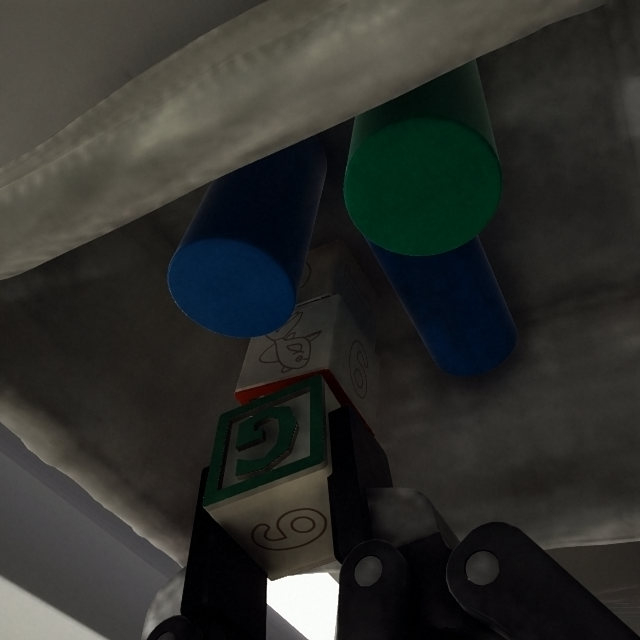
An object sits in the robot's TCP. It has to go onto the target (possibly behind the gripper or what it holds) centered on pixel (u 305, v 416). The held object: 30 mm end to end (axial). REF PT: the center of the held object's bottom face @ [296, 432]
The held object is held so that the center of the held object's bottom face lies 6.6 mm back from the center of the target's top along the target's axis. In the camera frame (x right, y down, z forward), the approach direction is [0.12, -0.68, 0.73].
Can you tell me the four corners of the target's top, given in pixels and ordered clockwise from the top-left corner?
[231, 394], [328, 369], [376, 438], [286, 456]
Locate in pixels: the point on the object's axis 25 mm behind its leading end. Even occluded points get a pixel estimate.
[295, 509]
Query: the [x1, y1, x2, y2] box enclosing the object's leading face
[219, 372, 370, 485]
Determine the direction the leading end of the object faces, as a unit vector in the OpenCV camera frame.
[-0.02, -0.52, 0.85]
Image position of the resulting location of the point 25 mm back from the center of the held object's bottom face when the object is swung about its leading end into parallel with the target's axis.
[280, 521]
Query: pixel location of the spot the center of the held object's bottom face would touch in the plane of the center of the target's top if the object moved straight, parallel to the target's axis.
[300, 413]
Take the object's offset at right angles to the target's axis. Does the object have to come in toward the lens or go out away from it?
out
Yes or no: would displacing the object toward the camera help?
No
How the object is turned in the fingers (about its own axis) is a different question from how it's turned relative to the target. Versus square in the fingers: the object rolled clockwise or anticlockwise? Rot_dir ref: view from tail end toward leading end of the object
Clockwise
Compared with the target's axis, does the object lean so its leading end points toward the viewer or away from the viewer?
Away
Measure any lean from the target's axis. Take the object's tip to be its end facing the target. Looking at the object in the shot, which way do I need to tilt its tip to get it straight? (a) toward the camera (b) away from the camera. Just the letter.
a
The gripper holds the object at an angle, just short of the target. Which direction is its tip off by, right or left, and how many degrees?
Left, 6.6 degrees
